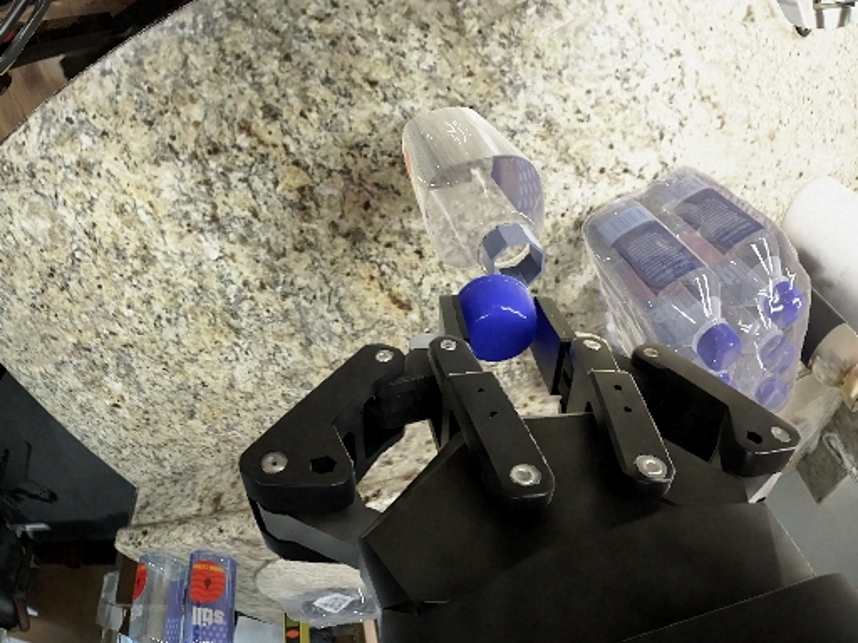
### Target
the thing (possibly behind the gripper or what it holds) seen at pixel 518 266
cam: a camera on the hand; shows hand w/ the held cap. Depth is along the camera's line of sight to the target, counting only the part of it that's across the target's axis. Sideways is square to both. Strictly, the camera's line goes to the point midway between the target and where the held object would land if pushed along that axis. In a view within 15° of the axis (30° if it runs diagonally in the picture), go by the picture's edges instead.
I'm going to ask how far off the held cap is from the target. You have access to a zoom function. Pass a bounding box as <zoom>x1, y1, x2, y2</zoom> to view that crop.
<zoom>350, 190, 580, 420</zoom>
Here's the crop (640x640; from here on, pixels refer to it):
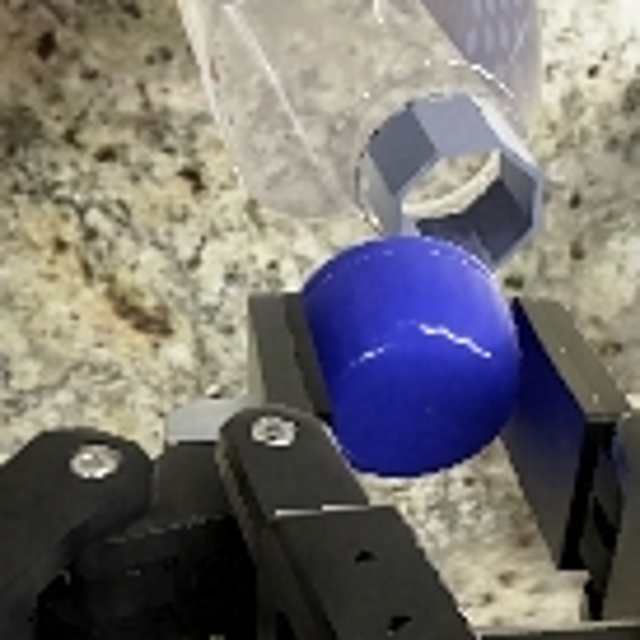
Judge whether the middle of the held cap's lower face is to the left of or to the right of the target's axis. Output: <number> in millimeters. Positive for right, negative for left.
-17.0
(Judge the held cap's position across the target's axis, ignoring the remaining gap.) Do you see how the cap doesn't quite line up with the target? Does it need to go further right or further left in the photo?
It needs to go further right.
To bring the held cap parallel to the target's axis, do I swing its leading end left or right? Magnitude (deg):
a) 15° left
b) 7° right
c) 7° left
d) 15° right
c
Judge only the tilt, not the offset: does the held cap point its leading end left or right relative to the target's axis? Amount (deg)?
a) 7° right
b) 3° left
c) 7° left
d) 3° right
a
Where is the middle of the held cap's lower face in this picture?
(393, 316)
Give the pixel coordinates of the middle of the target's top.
(469, 214)
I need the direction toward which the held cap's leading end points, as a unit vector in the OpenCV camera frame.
[-0.04, -0.67, 0.74]
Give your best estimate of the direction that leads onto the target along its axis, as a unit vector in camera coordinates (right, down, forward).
[-0.15, -0.63, 0.76]
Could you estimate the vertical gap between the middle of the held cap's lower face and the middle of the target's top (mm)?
17.9 mm
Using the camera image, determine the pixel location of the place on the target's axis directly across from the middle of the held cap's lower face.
(506, 279)
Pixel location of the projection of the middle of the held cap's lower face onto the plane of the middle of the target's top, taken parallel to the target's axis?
(364, 248)
